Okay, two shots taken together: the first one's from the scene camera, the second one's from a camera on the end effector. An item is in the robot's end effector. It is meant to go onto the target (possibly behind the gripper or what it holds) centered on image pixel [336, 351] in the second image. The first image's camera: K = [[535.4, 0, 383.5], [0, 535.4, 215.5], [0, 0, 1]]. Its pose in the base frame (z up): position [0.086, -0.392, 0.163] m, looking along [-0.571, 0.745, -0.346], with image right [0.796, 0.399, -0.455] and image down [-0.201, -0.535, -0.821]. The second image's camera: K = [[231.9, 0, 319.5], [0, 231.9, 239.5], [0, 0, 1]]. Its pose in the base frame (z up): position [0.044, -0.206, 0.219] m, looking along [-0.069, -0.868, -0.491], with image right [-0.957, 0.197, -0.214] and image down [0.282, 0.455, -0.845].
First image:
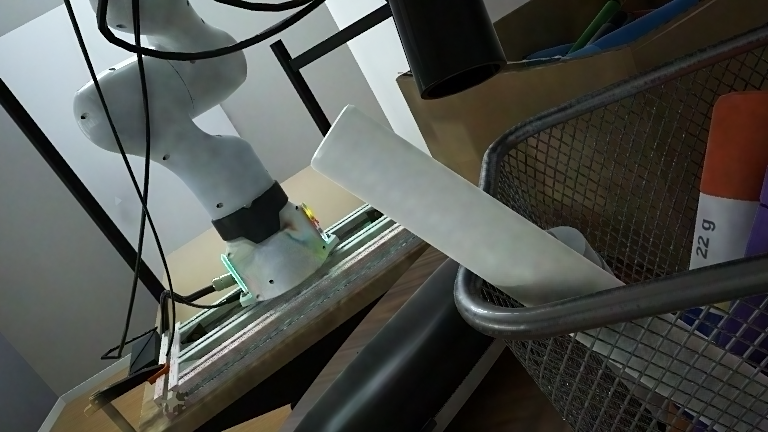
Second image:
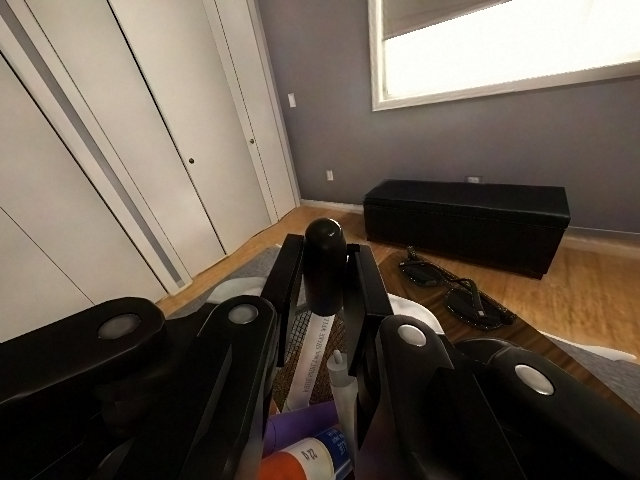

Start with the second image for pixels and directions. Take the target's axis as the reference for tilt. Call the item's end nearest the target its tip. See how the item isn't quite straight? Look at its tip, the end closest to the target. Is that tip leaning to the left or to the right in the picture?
Left

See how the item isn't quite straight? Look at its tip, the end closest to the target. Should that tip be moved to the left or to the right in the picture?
Right

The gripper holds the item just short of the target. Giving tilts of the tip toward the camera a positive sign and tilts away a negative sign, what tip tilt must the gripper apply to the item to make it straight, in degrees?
+24°

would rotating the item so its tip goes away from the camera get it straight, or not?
no

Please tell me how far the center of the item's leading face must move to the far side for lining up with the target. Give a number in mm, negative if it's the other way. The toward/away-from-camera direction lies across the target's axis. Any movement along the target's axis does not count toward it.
-2

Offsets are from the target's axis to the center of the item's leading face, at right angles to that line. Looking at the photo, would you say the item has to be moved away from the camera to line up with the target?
No
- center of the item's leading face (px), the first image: (463, 81)
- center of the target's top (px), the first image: (543, 232)
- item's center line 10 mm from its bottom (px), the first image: (447, 35)
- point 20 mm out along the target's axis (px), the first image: (510, 157)
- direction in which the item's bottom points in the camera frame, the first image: [0.33, 0.94, -0.04]
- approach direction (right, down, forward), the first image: [0.46, 0.82, 0.35]
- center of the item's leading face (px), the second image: (325, 298)
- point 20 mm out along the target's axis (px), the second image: (329, 328)
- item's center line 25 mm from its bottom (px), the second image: (324, 272)
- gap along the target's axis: 39 mm
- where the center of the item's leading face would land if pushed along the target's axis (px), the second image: (339, 348)
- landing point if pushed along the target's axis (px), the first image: (533, 237)

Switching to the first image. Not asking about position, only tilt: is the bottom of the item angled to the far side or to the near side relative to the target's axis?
near side

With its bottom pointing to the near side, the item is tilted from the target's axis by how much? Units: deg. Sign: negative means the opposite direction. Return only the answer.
24
